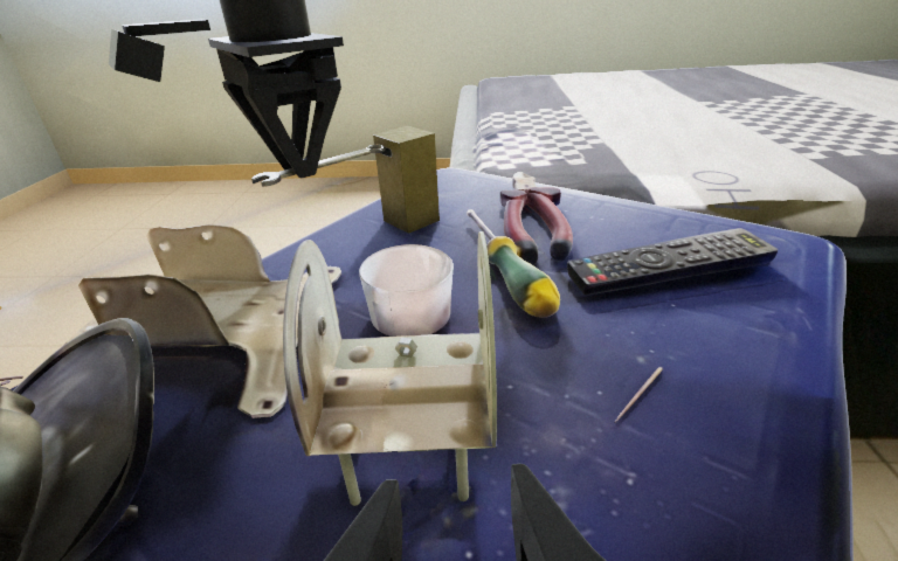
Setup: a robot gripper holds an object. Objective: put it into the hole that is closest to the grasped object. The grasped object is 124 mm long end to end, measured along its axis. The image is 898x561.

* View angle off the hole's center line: 58°

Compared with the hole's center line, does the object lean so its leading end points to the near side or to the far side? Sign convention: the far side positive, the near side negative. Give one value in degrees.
-1
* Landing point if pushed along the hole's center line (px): (384, 146)
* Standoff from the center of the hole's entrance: 0.6 mm
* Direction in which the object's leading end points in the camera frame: [0.76, -0.37, 0.53]

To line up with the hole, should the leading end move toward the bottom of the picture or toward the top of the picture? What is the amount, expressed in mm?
4.0 mm down

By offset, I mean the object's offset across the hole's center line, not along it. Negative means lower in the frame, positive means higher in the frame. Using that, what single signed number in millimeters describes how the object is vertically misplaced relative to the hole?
+4.0 mm
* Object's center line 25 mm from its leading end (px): (360, 152)
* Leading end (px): (383, 146)
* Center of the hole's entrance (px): (384, 151)
